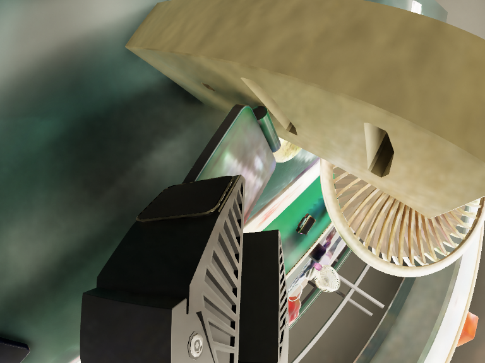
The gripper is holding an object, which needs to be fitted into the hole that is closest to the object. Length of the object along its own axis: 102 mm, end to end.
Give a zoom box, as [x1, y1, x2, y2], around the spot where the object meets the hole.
[210, 30, 370, 190]
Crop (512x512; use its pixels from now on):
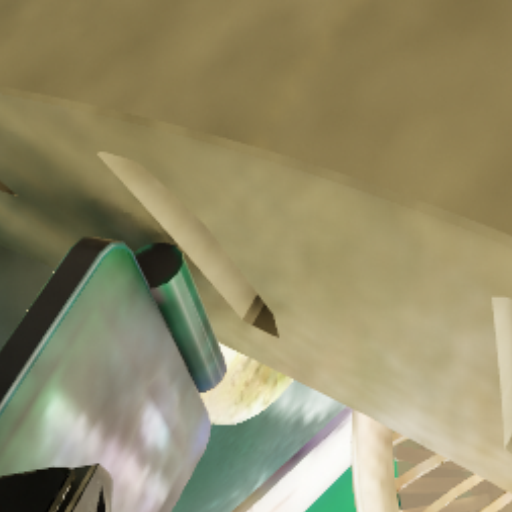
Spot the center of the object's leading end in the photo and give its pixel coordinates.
(192, 300)
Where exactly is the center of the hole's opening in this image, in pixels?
(212, 261)
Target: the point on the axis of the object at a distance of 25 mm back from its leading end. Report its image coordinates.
(113, 434)
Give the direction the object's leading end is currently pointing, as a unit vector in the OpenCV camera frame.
[0.49, -0.84, 0.25]
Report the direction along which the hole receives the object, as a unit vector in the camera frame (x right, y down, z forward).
[0.51, -0.86, -0.07]
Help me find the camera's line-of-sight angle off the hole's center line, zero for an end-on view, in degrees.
76 deg
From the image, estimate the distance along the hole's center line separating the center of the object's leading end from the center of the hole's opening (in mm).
3.8 mm
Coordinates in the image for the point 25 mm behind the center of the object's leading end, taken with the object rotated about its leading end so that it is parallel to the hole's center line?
(108, 441)
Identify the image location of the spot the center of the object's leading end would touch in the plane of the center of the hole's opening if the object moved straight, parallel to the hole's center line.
(204, 280)
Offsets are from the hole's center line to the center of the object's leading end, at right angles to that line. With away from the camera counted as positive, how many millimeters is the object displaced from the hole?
12.7 mm
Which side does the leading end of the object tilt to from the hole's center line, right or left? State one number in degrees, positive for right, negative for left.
0
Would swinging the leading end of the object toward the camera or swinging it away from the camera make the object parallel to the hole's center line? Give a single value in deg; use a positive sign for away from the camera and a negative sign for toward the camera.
-18
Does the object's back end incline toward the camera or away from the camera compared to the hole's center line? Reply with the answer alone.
Toward
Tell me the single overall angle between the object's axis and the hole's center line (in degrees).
18 deg
